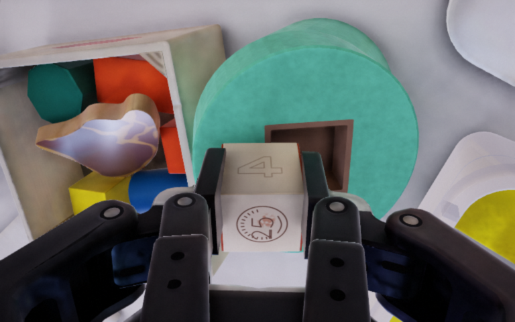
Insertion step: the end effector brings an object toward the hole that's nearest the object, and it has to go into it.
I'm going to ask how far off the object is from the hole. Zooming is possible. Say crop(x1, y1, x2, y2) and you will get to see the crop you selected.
crop(110, 20, 390, 300)
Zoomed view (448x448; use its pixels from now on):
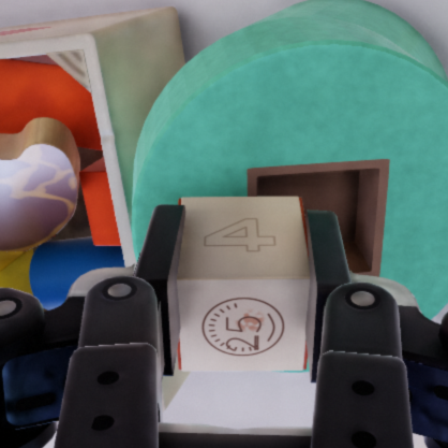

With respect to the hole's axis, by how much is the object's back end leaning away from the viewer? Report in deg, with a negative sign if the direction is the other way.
8

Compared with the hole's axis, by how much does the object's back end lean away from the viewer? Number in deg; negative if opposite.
8

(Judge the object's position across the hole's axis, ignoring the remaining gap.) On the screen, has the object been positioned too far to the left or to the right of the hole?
It has been positioned too far to the left.

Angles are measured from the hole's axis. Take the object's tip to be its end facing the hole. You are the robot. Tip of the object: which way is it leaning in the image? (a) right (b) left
a

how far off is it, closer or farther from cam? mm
closer, 8.2 mm

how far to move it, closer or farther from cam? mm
farther, 8.2 mm

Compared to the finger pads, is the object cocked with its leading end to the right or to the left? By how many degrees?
Left, 1°

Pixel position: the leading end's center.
x=239, y=242

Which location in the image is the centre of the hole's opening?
x=316, y=226

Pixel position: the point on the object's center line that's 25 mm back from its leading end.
x=240, y=312

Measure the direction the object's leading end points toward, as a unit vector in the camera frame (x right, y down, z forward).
[0.00, -0.60, 0.80]

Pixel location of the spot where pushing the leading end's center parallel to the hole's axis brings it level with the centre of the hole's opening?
x=235, y=226
